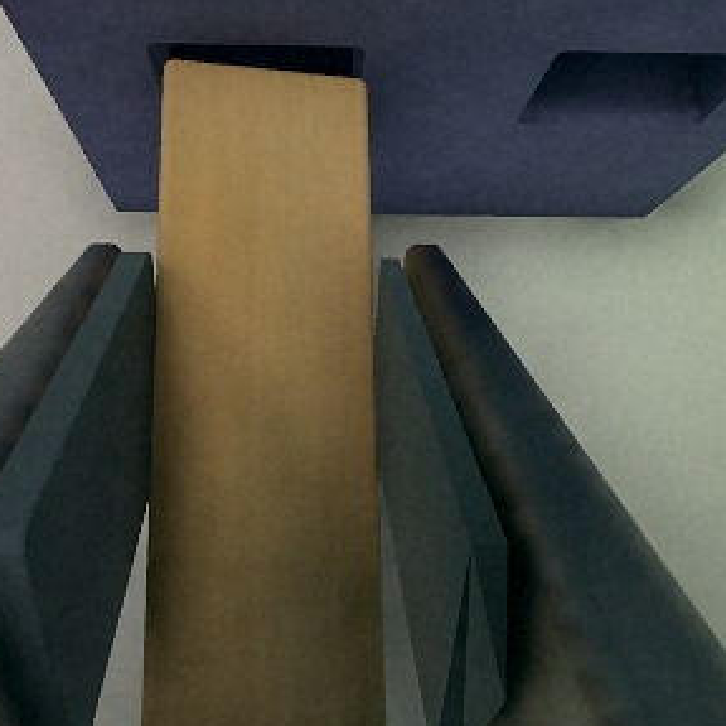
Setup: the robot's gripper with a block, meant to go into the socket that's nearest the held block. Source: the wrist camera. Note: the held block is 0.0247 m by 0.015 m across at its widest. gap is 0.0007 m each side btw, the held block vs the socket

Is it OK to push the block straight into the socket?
No. Turn the block 9° anticlockwise, as seen from its tail end. Then guide it straight in.

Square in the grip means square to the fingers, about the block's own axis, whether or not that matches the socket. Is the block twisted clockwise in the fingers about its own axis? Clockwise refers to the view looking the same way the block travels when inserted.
yes

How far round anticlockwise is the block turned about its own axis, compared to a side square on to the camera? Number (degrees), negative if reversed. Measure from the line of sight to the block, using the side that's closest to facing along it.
-7

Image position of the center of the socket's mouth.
(258, 85)

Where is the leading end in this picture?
(261, 100)

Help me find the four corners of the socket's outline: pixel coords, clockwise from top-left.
(144, 42), (366, 47), (353, 121), (167, 118)

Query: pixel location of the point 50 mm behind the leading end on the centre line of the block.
(260, 491)

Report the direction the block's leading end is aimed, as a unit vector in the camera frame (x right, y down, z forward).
[-0.01, -0.98, 0.21]

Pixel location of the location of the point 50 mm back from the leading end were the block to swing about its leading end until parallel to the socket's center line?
(255, 491)
